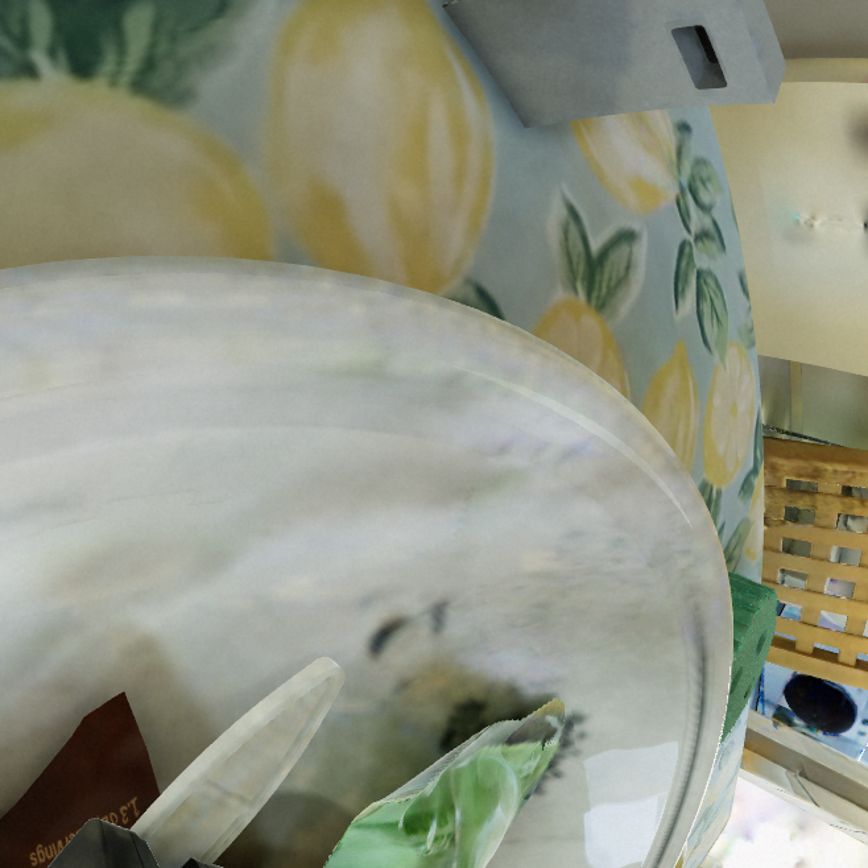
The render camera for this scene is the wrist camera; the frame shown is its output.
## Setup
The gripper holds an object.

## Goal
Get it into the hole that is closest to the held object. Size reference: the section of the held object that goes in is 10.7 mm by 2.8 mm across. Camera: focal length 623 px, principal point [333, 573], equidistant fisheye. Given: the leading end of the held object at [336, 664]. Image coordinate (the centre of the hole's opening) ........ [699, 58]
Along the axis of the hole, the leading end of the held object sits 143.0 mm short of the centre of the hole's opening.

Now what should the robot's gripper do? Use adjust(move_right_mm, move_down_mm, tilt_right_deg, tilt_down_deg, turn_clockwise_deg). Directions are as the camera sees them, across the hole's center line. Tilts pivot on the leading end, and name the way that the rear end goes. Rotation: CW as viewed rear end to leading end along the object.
adjust(0.0, 0.3, 8, 0, 5)
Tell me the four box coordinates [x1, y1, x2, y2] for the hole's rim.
[669, 24, 728, 89]
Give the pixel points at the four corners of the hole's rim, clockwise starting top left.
[669, 29], [703, 24], [728, 87], [696, 89]
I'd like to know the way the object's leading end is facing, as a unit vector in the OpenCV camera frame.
[0.66, -0.75, 0.05]
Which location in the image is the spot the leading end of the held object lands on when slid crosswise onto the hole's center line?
[336, 663]
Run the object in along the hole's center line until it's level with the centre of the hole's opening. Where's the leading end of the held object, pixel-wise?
[700, 57]
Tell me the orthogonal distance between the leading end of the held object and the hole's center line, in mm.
0.3 mm
